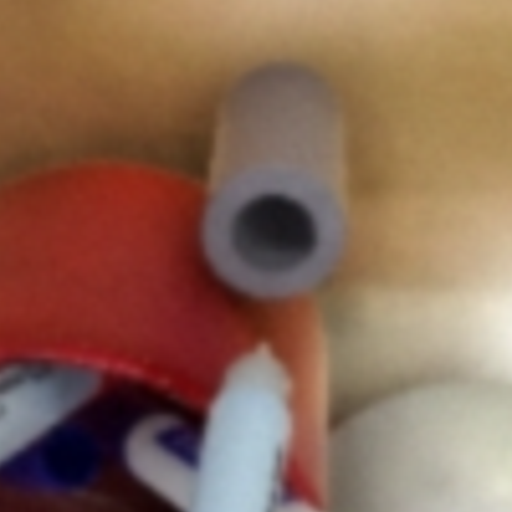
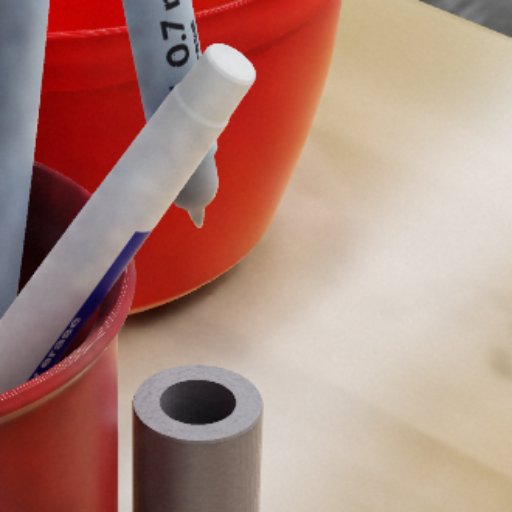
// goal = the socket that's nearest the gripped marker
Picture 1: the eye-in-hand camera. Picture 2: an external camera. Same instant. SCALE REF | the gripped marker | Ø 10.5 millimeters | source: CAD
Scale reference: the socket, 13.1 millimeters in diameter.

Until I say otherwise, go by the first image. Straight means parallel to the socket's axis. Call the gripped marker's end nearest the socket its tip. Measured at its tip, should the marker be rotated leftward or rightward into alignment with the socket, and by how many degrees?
Leftward, 4°

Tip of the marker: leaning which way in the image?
Right

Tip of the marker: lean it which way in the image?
Left

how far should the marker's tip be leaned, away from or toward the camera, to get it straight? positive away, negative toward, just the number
+9°
